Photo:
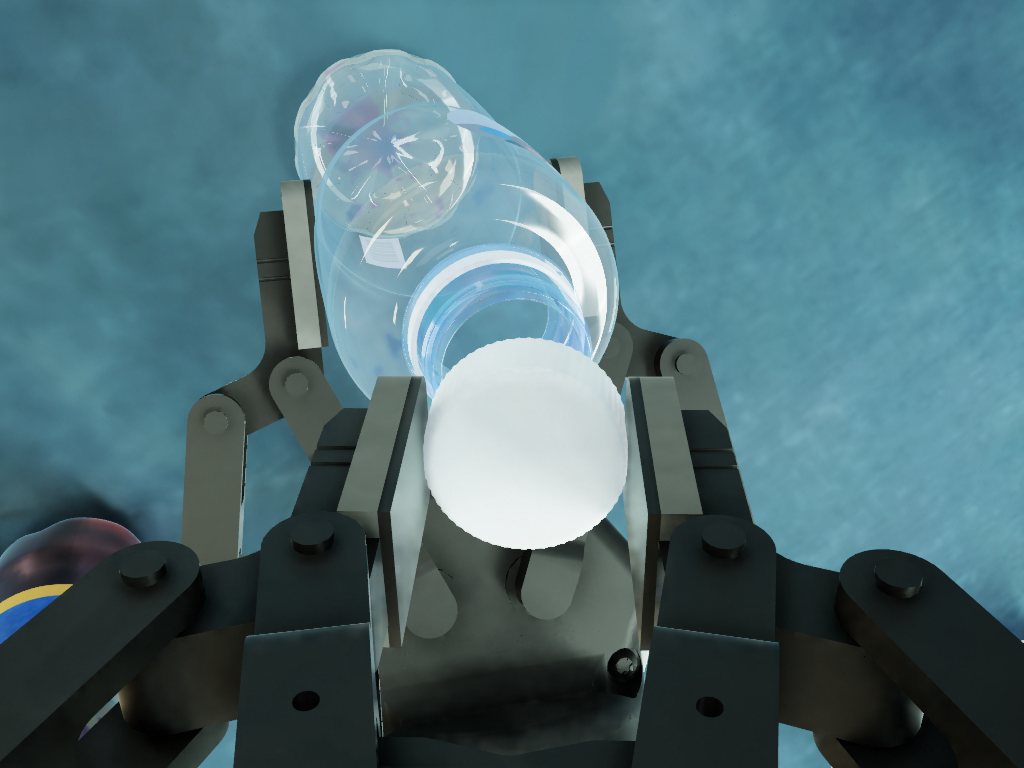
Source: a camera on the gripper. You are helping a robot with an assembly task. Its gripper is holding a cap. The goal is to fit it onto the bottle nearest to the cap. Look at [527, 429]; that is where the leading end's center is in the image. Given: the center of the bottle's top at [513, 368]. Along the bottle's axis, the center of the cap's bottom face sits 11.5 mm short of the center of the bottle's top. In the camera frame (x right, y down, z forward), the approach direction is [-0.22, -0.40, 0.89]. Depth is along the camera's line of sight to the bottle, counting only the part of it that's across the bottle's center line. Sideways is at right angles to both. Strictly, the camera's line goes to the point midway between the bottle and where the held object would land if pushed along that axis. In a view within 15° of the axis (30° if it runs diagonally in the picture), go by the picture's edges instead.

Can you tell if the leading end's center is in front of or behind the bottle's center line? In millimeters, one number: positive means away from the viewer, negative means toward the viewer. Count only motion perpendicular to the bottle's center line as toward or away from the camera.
+4.8

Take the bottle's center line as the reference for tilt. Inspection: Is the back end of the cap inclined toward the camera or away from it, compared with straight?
The back end is inclined 7° toward the camera.

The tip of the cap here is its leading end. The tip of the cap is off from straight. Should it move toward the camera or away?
toward

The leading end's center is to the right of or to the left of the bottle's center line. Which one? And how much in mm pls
2.8 mm left

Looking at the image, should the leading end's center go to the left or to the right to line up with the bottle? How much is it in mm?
2.8 mm right

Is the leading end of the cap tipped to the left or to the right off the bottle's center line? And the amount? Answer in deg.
13° right

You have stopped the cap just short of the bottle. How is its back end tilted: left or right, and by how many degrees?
Left, 13°
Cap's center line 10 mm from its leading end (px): [525, 458]
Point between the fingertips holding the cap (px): [525, 451]
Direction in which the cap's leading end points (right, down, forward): [0.04, -0.41, 0.91]
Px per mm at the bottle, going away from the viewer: 5.4
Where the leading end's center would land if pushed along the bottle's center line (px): [511, 398]
